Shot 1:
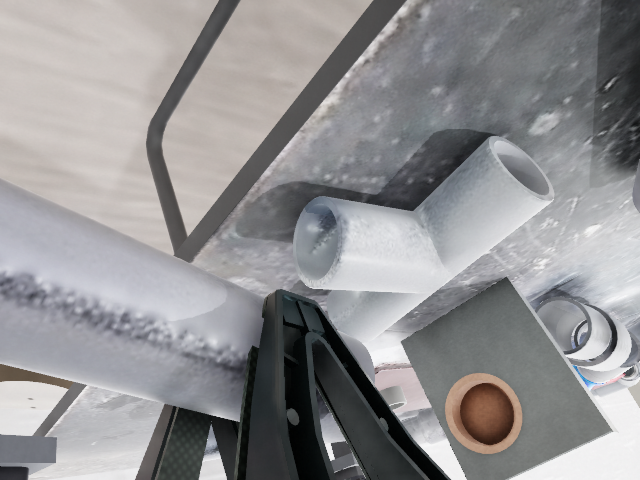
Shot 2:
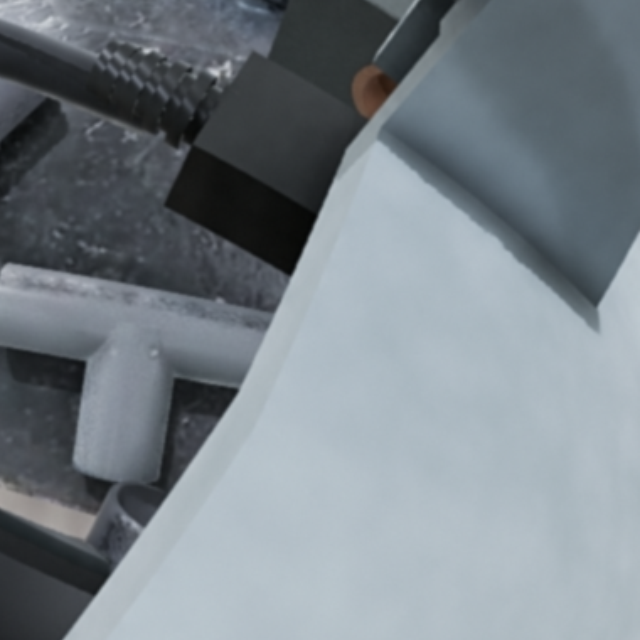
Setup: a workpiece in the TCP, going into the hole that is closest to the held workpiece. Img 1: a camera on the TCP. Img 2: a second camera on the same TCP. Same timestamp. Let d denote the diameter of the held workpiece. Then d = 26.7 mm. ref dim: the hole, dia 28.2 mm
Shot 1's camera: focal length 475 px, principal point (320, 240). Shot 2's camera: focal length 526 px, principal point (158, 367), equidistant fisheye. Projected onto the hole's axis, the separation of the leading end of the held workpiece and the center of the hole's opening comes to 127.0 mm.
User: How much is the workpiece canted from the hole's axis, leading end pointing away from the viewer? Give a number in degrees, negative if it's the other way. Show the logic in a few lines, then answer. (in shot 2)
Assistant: If it were straight, the workpiece would be seen about 101° from end-on
It's seen about 114° from end-on
Its rear end leans 114 - 101 = 13° away from the viewer, so its leading end points toward the viewer
Answer: -13
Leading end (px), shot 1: (335, 387)
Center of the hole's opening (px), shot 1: (482, 412)
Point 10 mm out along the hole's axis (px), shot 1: (475, 411)
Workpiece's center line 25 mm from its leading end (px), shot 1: (259, 360)
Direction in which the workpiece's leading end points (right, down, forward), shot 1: [0.70, 0.42, 0.58]
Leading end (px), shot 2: (162, 512)
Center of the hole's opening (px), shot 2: (406, 110)
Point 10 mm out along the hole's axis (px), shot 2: (394, 133)
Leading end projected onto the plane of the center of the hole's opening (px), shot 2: (406, 111)
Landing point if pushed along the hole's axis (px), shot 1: (481, 411)
